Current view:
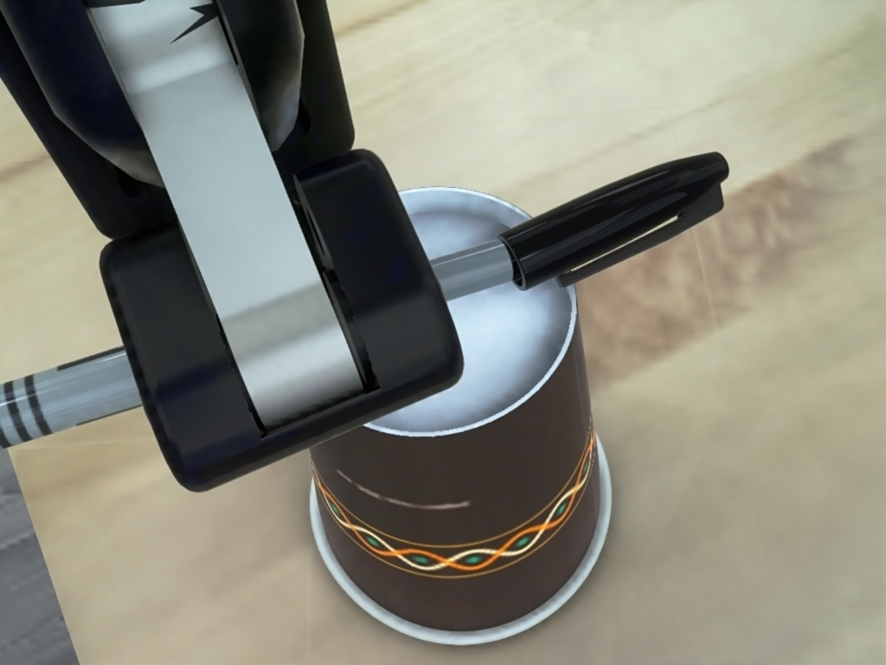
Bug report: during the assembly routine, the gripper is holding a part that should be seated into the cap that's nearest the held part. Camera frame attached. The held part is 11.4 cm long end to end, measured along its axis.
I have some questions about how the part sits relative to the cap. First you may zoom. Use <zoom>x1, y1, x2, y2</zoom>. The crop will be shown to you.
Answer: <zoom>460, 200, 560, 300</zoom>
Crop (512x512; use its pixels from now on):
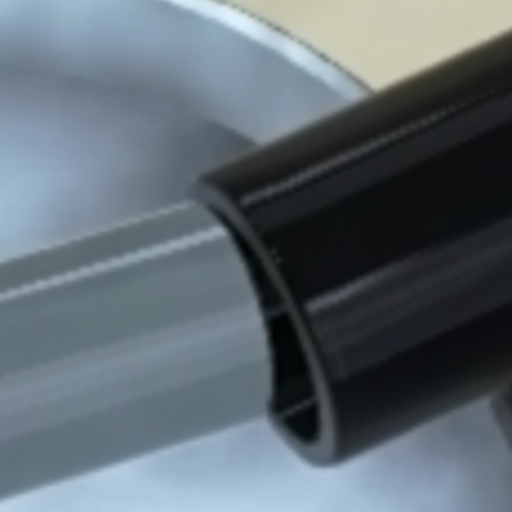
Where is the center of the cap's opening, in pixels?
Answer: (258, 325)
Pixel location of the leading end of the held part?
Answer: (222, 312)
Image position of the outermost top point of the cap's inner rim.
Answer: (202, 205)
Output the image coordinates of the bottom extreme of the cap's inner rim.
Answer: (314, 445)
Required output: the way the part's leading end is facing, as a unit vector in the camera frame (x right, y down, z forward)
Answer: [0.92, -0.30, 0.24]
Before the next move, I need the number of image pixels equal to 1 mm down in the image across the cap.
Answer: 25.3
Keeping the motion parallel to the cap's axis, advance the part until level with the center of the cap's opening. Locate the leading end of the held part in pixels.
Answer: (265, 293)
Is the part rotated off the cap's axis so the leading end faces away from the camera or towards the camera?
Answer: away
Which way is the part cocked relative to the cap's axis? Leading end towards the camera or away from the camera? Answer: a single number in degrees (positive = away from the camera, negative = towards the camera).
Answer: +4
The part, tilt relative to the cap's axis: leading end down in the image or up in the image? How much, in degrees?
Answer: down, 7°
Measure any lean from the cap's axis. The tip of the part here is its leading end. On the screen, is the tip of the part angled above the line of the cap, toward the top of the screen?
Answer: No
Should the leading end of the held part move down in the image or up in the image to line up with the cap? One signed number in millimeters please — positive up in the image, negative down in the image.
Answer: -1.1
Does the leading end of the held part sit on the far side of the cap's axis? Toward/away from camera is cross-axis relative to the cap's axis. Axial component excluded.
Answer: no
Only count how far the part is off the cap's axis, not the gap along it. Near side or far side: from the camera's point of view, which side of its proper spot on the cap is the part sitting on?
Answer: Near side
